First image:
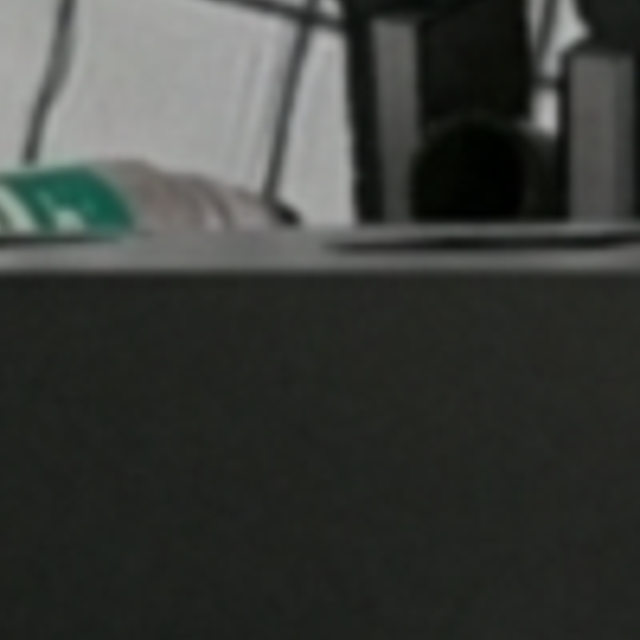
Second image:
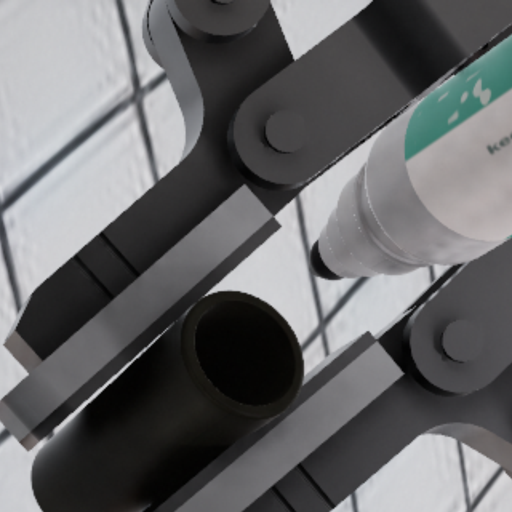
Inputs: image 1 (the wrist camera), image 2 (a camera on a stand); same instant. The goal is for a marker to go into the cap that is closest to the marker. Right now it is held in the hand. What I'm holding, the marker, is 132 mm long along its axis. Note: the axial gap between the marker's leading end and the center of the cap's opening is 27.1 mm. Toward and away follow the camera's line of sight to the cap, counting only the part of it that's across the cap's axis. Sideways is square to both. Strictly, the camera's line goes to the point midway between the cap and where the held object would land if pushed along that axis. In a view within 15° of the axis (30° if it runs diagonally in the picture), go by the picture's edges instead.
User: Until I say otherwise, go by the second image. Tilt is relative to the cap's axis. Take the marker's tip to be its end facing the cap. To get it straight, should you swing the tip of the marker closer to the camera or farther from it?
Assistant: closer
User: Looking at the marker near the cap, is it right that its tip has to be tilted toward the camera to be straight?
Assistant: Yes
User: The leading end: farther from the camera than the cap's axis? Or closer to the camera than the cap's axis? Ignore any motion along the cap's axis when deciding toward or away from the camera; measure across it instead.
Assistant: closer
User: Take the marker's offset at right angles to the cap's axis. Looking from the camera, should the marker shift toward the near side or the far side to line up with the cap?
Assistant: Far side
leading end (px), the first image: [298, 221]
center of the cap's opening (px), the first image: [470, 184]
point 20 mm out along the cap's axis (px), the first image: [372, 163]
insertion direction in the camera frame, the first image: [0.52, 0.12, 0.84]
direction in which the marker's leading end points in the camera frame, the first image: [0.51, -0.05, 0.86]
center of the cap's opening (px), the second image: [245, 352]
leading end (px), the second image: [314, 269]
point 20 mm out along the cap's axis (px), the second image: [333, 281]
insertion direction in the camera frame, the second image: [-0.52, 0.36, 0.77]
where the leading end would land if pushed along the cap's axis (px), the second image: [195, 368]
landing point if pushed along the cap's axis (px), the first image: [436, 245]
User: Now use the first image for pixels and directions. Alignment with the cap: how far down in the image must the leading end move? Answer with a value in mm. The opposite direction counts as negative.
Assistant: -6.9
